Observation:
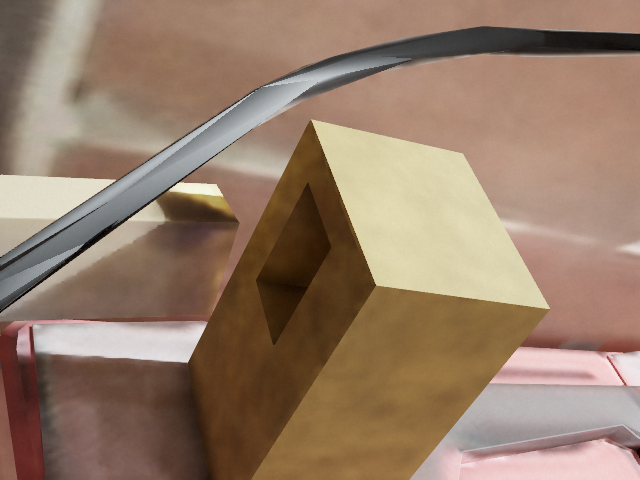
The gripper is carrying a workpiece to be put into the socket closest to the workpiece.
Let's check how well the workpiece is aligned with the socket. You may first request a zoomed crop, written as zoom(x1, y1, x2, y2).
zoom(100, 70, 450, 420)
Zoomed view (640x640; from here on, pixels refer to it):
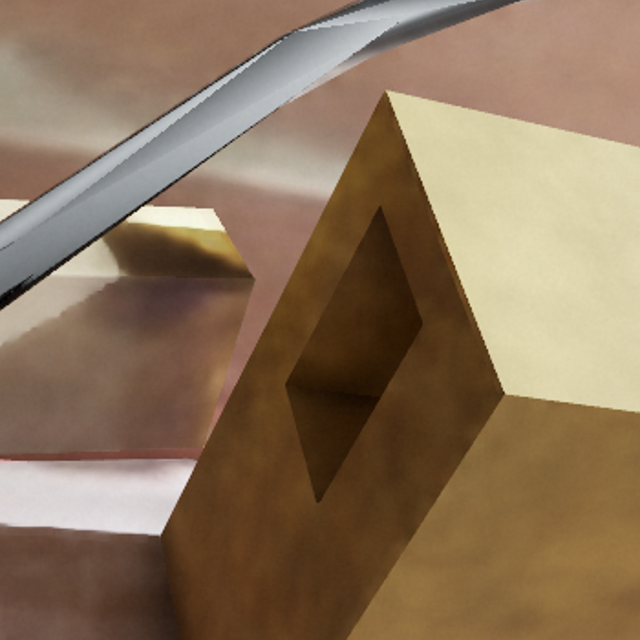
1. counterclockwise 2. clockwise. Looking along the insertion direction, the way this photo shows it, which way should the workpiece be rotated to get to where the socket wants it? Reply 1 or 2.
2
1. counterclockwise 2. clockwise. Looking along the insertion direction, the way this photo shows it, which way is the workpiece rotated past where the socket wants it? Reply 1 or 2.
1
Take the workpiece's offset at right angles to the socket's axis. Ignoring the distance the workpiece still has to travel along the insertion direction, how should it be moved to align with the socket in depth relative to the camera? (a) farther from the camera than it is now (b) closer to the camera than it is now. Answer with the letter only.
b
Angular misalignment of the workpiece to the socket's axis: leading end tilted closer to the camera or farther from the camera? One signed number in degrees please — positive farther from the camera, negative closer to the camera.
3
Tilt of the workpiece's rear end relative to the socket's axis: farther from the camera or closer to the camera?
Closer
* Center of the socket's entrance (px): (348, 356)
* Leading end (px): (209, 330)
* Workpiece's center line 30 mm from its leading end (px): (25, 328)
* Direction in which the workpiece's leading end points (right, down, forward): [0.87, 0.02, 0.50]
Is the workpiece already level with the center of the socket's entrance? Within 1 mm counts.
No
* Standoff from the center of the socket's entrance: 1.19 cm
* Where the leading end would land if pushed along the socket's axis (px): (277, 340)
